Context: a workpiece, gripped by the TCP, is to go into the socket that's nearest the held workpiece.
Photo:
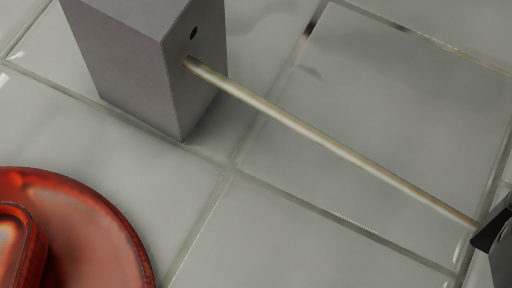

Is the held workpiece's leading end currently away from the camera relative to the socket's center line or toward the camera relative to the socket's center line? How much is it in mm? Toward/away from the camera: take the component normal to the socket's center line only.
toward, 2.4 mm

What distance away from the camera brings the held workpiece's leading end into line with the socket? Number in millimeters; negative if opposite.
2.4

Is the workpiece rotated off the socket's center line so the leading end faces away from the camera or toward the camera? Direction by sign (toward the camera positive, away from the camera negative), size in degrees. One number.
3.6

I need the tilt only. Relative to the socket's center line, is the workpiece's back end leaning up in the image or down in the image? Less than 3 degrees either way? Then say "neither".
neither

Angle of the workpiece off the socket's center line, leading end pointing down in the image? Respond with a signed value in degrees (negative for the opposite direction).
-2.0

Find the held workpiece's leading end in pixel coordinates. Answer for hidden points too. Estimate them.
[185, 60]

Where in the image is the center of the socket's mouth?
[193, 33]

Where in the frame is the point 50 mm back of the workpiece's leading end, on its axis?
[310, 132]

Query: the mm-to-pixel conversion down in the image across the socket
2.9

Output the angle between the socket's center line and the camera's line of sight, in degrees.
72.0 degrees

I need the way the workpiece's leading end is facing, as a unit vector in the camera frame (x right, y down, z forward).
[-0.86, -0.50, 0.11]

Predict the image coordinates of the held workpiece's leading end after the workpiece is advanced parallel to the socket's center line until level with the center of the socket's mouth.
[178, 57]

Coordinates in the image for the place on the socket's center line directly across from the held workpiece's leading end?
[200, 36]
